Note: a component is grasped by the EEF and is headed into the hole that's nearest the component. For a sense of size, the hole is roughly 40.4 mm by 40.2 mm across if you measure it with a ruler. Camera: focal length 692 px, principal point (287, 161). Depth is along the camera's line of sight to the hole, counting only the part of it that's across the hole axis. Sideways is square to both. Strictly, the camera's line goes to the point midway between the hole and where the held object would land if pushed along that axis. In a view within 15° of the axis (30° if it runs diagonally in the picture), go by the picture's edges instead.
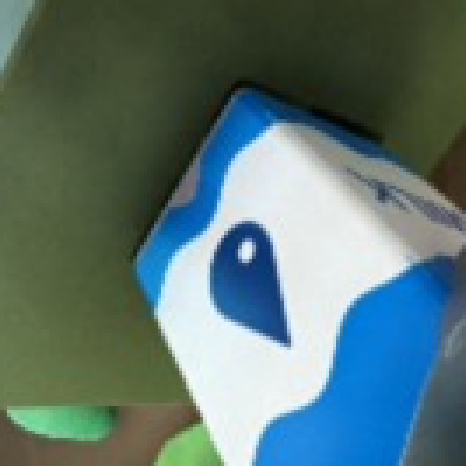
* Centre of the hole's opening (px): (263, 196)
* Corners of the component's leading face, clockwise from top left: (233, 82), (381, 148), (283, 296), (126, 265)
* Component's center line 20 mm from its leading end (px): (314, 269)
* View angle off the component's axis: 44.0 degrees
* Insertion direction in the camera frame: [-0.48, -0.56, 0.68]
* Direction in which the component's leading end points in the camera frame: [-0.46, -0.50, 0.73]
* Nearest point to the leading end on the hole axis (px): (269, 203)
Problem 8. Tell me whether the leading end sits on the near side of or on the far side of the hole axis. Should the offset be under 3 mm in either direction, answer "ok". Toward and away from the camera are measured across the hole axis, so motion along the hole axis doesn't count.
ok
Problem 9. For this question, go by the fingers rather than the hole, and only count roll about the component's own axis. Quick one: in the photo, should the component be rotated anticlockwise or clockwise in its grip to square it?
It should be rotated clockwise in its grip.
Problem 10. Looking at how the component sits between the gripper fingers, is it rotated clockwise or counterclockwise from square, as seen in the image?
Counterclockwise
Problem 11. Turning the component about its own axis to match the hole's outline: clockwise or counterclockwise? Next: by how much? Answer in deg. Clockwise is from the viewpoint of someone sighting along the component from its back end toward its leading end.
1.1 degrees counterclockwise
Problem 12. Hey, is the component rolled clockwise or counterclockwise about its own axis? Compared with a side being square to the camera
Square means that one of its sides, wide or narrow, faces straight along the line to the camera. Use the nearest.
Counterclockwise
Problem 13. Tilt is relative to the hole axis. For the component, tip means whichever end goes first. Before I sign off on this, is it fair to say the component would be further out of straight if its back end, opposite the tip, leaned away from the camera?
No
